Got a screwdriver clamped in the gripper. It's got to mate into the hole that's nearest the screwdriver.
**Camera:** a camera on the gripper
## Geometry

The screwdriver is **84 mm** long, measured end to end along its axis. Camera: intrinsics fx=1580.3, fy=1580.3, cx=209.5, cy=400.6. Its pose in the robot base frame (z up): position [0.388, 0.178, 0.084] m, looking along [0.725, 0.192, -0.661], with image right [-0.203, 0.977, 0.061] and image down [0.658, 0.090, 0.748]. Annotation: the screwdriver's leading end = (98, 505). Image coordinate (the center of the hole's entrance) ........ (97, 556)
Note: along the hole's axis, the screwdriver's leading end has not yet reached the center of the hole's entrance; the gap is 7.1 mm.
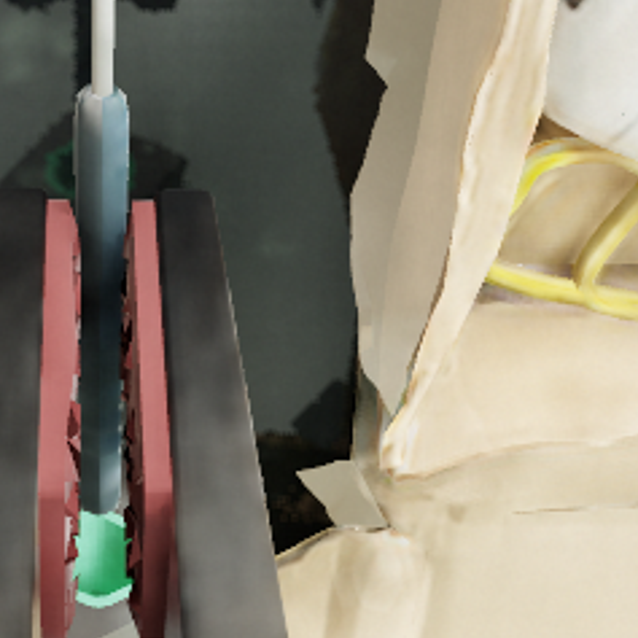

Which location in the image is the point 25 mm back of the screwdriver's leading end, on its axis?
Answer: (100, 330)
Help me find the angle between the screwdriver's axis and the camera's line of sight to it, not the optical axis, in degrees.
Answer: 43
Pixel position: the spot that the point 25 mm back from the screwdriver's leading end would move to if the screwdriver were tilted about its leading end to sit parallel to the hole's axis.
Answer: (99, 345)
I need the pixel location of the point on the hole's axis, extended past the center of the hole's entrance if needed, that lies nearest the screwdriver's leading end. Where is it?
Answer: (97, 516)
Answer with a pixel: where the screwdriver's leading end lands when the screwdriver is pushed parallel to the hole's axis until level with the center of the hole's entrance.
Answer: (98, 544)
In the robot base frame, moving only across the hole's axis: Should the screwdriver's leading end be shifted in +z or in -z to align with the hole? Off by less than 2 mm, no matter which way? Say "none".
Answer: none
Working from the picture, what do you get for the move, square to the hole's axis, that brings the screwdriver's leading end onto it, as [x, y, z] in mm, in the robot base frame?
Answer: [0.0, -0.1, 1.5]
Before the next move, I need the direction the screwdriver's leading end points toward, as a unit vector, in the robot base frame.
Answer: [0.99, 0.14, 0.08]
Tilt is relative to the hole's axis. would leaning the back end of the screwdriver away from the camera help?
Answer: no
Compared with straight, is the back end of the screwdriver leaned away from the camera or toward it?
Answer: Away from the camera
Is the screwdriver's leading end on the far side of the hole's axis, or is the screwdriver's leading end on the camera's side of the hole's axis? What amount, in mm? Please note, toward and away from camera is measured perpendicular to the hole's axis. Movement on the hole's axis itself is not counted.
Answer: 1.5 mm to the far side
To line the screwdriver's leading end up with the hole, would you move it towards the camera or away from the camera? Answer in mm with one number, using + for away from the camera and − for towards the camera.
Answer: -1.5
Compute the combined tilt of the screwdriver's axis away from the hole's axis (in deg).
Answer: 5
